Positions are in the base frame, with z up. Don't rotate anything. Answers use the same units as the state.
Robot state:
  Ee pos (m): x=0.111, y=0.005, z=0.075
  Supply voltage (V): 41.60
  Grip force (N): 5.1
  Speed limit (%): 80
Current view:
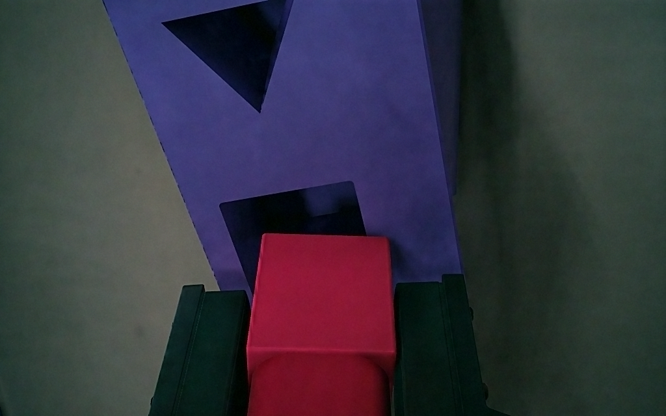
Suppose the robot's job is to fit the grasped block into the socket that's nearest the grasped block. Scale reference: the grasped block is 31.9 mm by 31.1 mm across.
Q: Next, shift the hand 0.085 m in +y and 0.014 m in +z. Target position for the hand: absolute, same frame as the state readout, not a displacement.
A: x=0.111, y=0.090, z=0.089
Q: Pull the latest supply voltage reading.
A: 41.60 V
